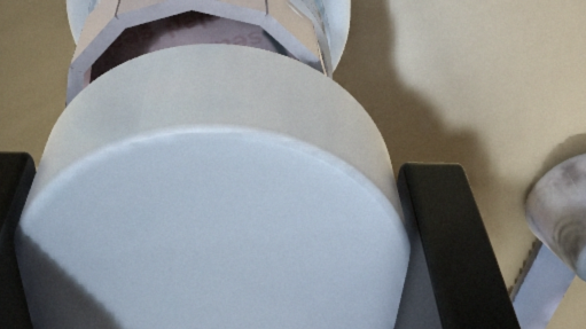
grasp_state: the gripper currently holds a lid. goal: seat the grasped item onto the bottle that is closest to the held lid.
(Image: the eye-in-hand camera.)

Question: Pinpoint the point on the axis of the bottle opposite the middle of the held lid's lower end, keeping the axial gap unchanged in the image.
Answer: [198, 189]
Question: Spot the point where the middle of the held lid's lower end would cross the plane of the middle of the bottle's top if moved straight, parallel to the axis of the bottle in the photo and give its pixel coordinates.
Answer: [222, 134]
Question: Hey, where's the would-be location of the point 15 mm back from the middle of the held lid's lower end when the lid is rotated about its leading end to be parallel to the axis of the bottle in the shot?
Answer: [221, 283]
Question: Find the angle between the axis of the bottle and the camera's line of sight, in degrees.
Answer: 33°
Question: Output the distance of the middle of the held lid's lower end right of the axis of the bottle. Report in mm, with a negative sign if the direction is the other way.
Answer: 3
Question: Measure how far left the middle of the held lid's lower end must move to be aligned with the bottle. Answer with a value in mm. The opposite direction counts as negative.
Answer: 3
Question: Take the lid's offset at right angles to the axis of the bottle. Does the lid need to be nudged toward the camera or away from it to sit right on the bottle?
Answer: Toward it
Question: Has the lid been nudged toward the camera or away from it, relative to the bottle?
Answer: Away from it
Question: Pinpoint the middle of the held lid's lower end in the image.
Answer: [222, 199]
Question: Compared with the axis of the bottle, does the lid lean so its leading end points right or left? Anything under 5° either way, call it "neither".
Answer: neither
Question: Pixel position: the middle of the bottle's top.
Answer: [202, 124]
